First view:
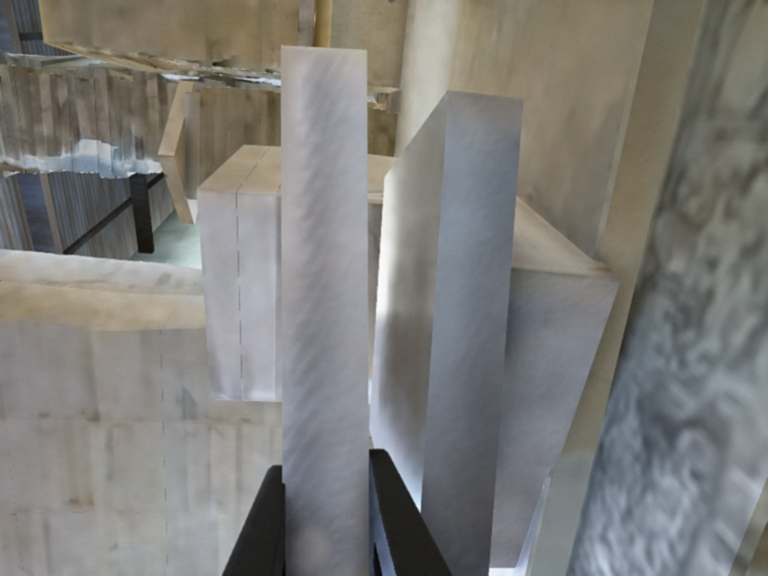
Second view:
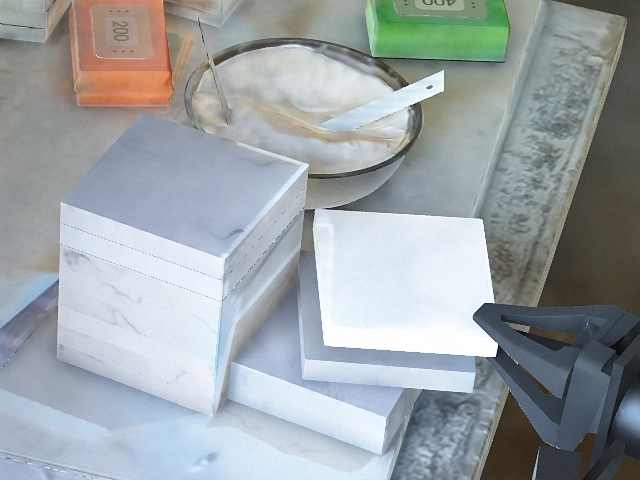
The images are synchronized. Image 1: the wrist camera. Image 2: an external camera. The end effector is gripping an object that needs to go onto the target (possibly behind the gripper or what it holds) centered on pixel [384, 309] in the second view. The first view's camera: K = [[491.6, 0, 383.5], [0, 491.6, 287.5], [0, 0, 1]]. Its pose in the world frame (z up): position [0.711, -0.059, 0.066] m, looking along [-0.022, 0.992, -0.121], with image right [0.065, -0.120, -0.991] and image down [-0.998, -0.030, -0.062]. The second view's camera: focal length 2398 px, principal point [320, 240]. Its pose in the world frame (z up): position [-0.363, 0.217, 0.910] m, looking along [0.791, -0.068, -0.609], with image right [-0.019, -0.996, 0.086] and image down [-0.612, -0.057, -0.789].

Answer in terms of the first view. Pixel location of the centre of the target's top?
[394, 317]
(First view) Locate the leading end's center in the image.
[350, 313]
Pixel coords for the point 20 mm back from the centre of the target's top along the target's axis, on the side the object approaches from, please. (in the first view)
[326, 313]
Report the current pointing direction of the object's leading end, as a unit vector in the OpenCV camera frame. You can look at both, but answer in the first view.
[0.99, 0.00, 0.13]
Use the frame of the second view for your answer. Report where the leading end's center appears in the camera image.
[402, 291]
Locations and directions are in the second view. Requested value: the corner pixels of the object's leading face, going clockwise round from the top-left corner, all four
[313, 228], [479, 236], [496, 356], [320, 348]
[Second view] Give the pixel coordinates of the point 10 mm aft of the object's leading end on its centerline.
[404, 278]
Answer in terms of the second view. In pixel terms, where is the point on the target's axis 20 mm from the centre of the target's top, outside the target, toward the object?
[388, 282]
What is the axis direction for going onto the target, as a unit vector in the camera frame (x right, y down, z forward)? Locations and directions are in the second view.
[-0.09, 0.79, 0.61]
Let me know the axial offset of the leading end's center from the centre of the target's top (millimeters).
13.5
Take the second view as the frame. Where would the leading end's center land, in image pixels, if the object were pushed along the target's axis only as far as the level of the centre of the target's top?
[399, 309]
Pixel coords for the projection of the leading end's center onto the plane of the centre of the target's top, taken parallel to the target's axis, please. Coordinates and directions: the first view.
[398, 316]
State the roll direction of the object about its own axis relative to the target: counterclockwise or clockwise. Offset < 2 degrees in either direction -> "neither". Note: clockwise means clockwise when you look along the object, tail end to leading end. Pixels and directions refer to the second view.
neither
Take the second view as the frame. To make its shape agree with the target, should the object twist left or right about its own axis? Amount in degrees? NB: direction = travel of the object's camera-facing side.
1.6 degrees left
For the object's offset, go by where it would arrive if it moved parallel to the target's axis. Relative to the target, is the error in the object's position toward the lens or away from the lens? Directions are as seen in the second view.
Away from the lens
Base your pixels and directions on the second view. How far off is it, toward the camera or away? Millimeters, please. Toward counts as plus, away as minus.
-2.1 mm
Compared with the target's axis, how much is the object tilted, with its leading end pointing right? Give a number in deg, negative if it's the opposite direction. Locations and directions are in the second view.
-1.2
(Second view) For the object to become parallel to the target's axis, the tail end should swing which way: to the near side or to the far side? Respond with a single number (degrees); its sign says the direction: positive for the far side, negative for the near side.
3.6
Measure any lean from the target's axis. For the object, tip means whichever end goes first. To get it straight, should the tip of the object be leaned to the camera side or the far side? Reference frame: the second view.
Lean it 3.6° to the camera side.
